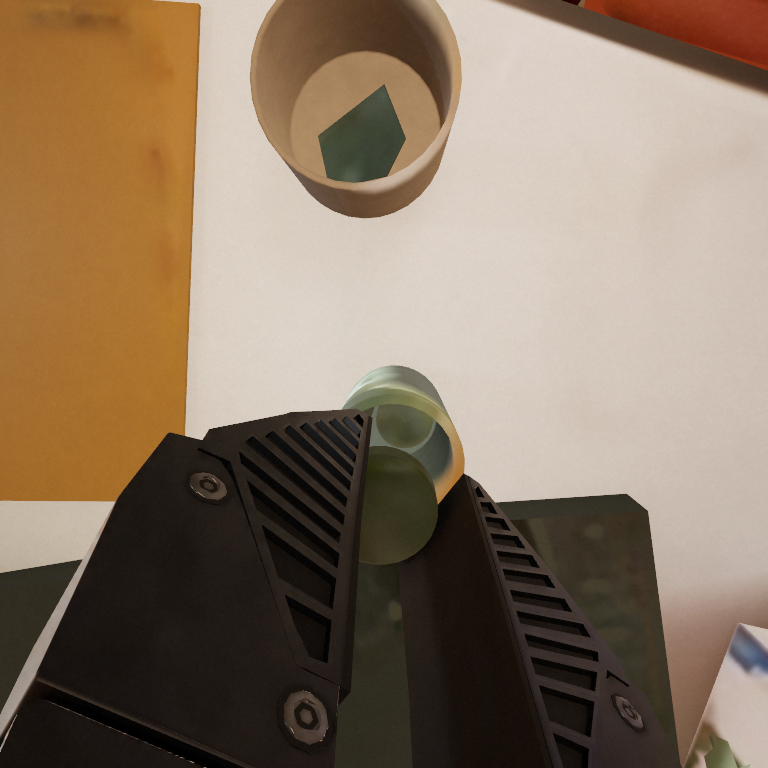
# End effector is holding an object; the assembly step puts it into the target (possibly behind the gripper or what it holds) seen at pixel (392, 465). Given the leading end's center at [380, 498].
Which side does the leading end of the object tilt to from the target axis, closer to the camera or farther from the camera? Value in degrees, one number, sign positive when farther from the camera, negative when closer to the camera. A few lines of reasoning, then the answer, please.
If it were straight, the object would be seen about 22° from end-on
It's seen about 24° from end-on
Its rear end leans 24 - 22 = 2° farther from the camera, so its leading end points closer to the camera
=> -2

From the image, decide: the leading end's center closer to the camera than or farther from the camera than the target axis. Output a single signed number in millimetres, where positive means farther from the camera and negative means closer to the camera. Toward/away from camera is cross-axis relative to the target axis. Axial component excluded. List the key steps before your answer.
Leading end at [380, 498], target at [392, 465]
Gap along the axis ≈ 16.0 mm
Pushed straight in, it lands at [382, 475]
Its miss has a component of 11.1 px farther from the camera
Scale that way ≈ 3.64 px/mm
Offset = 11.1 / 3.64 = 3.0 mm
=> +3.0

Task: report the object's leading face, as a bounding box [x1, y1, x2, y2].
[324, 445, 436, 550]

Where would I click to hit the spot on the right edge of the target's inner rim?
[455, 469]

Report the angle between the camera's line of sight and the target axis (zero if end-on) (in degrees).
18

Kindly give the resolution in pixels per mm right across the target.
3.8

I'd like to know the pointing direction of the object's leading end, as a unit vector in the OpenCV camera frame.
[0.03, -0.18, 0.98]

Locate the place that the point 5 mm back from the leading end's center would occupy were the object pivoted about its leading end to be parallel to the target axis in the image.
[379, 507]
